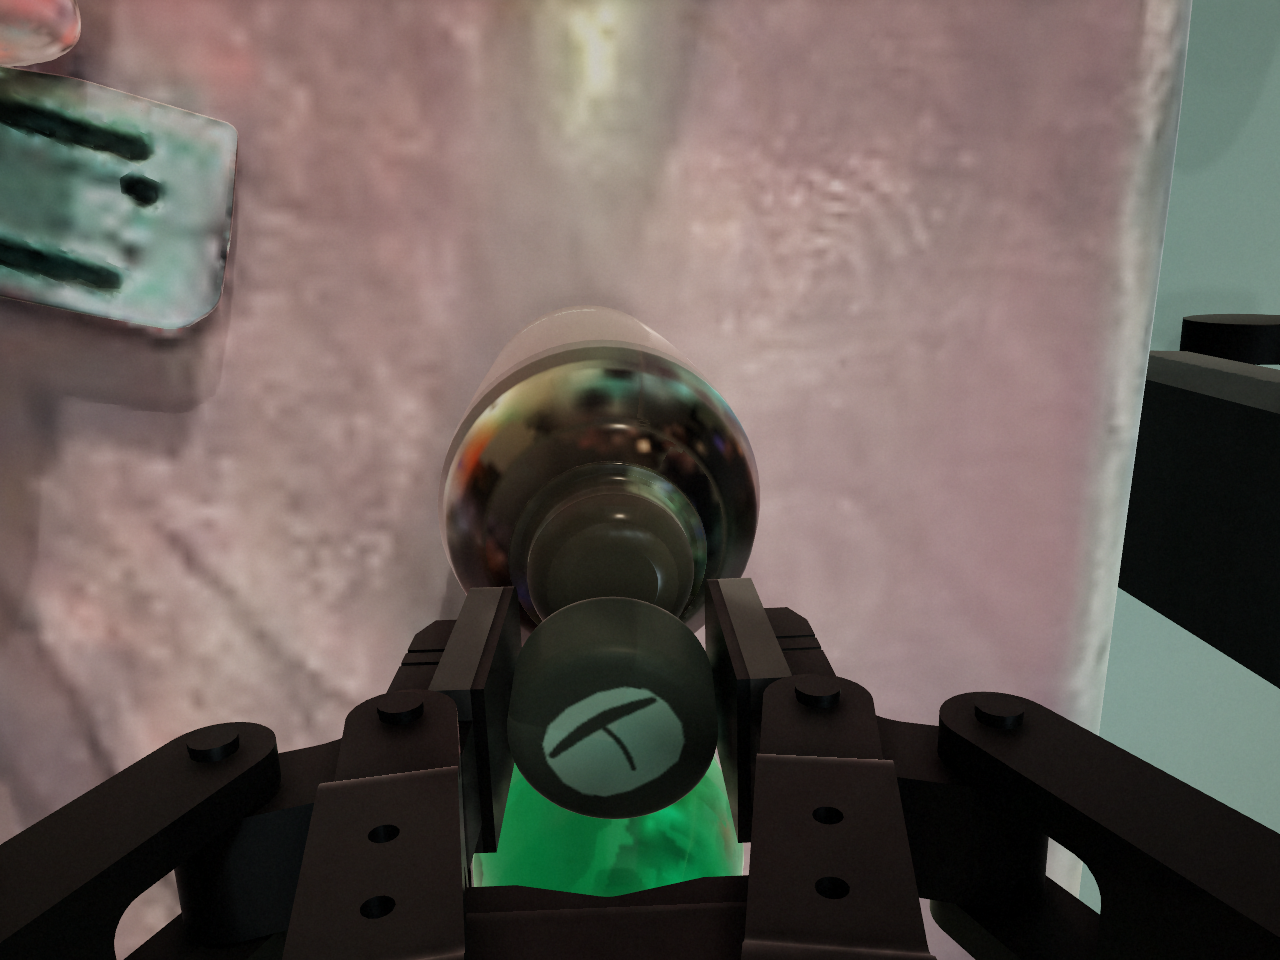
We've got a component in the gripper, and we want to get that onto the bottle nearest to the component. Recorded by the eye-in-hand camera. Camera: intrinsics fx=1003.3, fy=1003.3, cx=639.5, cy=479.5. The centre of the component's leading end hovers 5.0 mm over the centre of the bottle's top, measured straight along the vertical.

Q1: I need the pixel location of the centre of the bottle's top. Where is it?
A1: (613, 587)
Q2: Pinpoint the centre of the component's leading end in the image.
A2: (614, 677)
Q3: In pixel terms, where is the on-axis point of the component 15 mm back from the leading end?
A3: (615, 741)
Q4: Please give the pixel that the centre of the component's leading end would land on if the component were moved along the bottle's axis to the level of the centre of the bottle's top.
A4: (611, 663)
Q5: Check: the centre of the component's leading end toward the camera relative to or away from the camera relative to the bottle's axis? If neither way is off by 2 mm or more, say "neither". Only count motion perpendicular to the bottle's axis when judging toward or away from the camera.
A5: Away
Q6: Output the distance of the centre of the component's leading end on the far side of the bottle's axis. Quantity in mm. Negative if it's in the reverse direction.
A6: 12.1
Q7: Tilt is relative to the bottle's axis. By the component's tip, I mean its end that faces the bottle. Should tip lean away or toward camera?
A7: away
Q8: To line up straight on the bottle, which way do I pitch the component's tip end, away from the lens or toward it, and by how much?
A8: Away from the lens, 8°
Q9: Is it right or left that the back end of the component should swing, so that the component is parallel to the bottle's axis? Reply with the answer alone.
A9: Right
